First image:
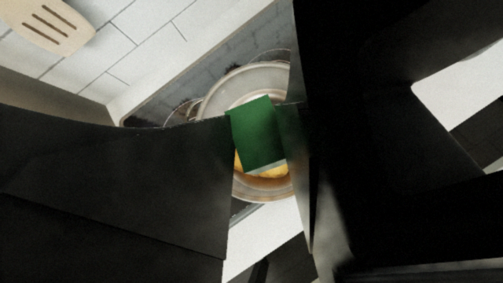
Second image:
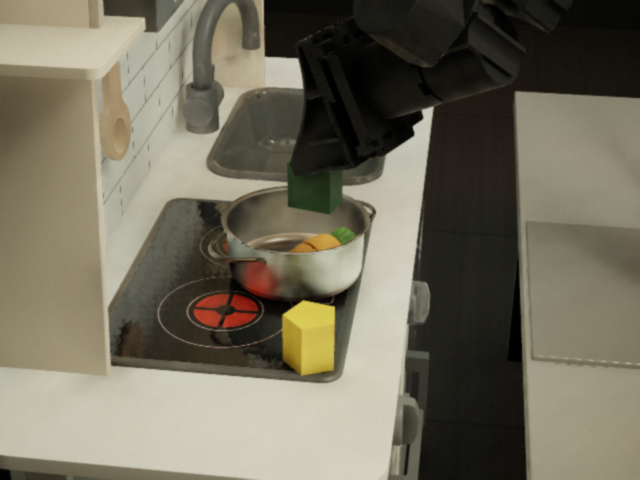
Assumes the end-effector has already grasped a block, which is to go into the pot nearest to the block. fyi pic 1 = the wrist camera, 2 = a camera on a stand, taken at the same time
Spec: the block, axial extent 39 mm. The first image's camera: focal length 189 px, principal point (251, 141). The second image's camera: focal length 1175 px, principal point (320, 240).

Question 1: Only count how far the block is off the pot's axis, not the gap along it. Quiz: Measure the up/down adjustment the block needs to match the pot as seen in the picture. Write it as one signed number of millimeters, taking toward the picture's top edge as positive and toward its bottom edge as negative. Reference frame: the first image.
+16.7 mm

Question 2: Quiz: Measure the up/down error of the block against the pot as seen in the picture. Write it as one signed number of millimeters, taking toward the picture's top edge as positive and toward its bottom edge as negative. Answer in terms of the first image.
-16.7 mm

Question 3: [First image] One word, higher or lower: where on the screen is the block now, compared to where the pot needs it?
lower

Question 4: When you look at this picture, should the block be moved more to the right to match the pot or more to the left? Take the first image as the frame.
left

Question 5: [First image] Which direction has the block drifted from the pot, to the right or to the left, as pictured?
It has drifted to the right.

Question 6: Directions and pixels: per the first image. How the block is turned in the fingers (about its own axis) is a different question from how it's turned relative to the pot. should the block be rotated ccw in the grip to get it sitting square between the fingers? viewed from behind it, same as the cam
no

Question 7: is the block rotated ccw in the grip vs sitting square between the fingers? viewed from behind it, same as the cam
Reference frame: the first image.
yes

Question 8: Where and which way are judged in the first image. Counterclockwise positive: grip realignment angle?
-10.9°
